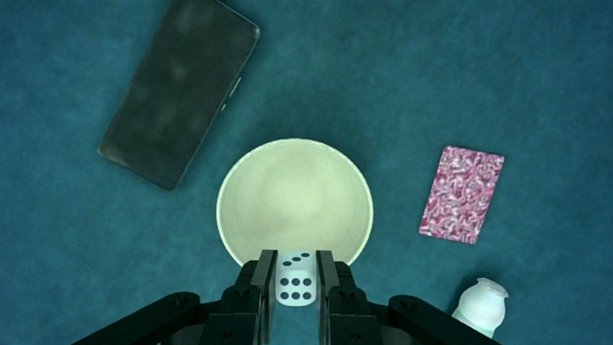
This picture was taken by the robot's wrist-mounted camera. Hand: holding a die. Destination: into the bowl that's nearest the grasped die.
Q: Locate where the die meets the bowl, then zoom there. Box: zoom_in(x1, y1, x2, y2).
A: zoom_in(160, 65, 440, 345)
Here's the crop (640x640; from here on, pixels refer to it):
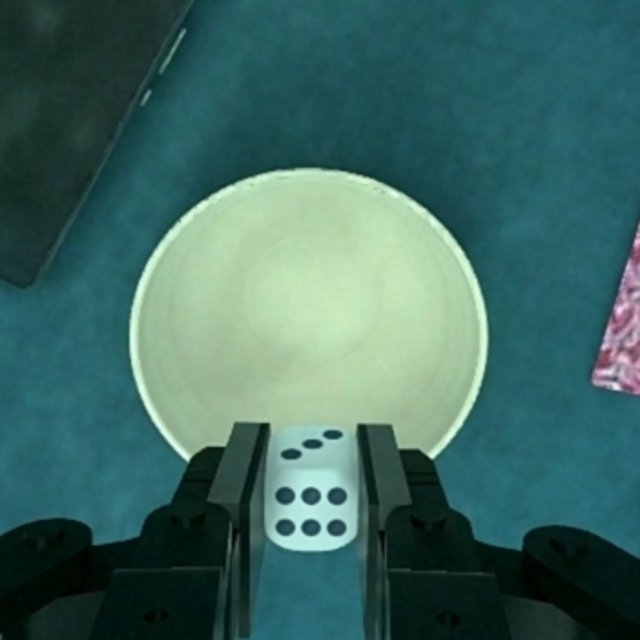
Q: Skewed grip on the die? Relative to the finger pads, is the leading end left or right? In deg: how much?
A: 1.1° left
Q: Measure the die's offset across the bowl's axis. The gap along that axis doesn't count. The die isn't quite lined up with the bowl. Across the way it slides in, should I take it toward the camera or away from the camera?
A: away
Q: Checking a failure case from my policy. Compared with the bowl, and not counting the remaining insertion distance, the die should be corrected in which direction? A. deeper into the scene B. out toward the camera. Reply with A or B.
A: A
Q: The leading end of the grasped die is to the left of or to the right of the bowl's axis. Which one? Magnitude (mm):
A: 1.5 mm right
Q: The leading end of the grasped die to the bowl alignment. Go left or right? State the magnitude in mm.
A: 1.5 mm left
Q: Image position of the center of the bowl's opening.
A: (309, 346)
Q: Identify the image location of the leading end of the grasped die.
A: (312, 461)
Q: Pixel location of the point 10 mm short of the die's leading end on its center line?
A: (312, 488)
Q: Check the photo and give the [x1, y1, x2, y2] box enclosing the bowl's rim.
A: [138, 177, 480, 500]
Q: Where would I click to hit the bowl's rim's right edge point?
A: (480, 351)
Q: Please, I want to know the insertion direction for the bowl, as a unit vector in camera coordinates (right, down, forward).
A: [-0.02, -0.24, 0.97]
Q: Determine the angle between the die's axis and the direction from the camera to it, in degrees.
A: 30.1
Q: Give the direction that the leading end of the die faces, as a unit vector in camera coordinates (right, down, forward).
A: [-0.03, -0.26, 0.97]
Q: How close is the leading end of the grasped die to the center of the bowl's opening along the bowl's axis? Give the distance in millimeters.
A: 95.3 mm
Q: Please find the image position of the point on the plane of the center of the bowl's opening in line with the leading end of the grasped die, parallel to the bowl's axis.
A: (315, 311)
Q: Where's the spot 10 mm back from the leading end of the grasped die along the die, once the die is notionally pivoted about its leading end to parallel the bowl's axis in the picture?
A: (311, 487)
